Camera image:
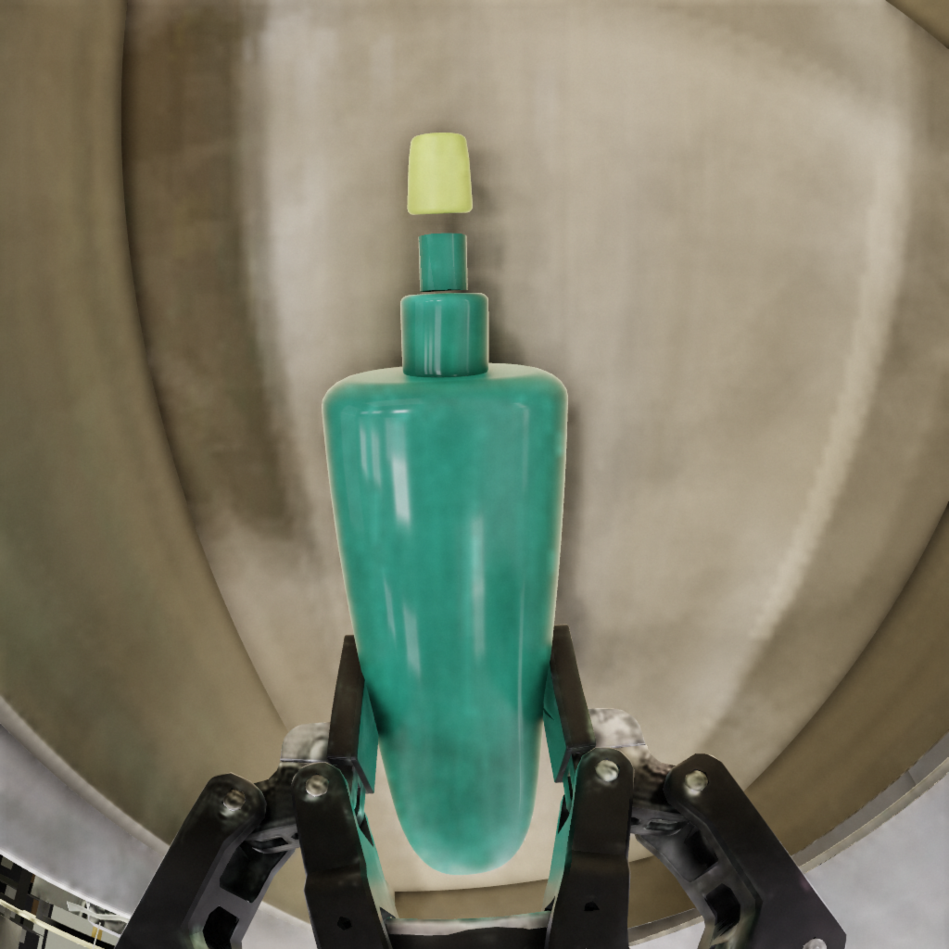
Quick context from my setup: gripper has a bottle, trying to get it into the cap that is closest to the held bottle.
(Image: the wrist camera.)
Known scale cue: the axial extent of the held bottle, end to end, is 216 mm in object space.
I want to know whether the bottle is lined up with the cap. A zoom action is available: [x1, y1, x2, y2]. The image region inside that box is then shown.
[380, 180, 550, 350]
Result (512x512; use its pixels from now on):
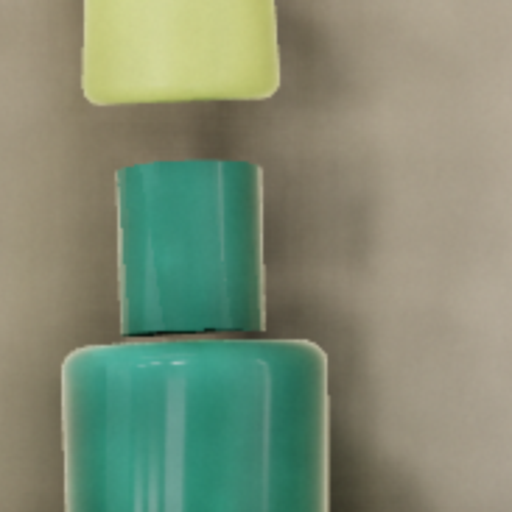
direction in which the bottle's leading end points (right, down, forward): [-0.02, -0.94, -0.35]
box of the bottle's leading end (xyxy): [116, 159, 261, 178]
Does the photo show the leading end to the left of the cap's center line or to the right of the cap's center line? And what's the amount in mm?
0.3 mm right
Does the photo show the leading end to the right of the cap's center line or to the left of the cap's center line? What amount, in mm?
0.3 mm right
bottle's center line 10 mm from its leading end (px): (192, 330)
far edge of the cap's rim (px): (182, 99)
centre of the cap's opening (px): (182, 100)
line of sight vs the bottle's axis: 82°
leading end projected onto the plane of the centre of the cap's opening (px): (186, 100)
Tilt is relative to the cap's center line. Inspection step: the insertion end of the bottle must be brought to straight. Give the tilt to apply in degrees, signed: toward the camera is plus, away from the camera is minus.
11°
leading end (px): (188, 169)
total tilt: 11°
